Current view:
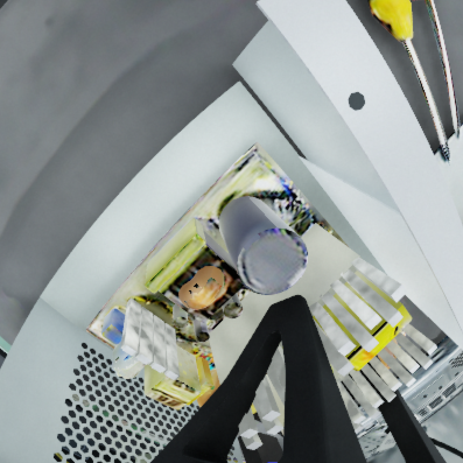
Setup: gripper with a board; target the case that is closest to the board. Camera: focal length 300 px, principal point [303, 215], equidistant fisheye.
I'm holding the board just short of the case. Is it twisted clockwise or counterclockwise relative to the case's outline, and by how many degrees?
Counterclockwise, 2 degrees.
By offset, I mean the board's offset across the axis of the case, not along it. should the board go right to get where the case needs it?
no
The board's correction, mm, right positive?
-17 mm
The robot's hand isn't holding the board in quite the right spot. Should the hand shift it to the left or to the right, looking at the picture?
It should shift it to the left.
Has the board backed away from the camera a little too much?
Yes
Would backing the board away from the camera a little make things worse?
Yes
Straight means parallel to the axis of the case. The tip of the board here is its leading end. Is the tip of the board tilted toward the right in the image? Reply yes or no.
no
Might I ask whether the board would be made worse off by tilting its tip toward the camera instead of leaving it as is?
No
